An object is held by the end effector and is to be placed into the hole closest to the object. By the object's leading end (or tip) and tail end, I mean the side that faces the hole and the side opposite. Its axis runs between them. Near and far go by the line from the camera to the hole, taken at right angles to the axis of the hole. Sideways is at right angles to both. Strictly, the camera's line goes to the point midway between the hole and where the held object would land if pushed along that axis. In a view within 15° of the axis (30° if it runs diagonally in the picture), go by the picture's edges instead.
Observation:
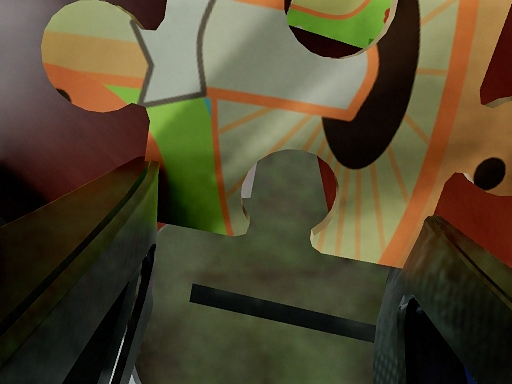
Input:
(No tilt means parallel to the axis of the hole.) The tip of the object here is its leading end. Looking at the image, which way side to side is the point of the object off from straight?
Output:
Right

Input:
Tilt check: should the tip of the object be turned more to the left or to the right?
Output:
left

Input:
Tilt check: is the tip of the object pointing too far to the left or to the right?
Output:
right

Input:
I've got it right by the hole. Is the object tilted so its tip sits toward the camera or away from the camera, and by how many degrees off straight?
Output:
Tip toward the camera, 18°

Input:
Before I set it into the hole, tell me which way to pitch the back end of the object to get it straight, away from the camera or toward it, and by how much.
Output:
Toward the camera by 18°

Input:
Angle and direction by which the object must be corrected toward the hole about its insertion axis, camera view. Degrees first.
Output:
3° counterclockwise

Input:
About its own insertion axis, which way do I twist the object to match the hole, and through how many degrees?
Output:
Counterclockwise, through 3 degrees.

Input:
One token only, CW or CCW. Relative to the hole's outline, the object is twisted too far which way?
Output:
CW

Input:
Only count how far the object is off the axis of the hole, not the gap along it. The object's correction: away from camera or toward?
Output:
Away from the camera.

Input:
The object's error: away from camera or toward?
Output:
Toward the camera.

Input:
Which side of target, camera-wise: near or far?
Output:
Near.

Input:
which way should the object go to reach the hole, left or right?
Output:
right

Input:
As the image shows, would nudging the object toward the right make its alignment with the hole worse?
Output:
No
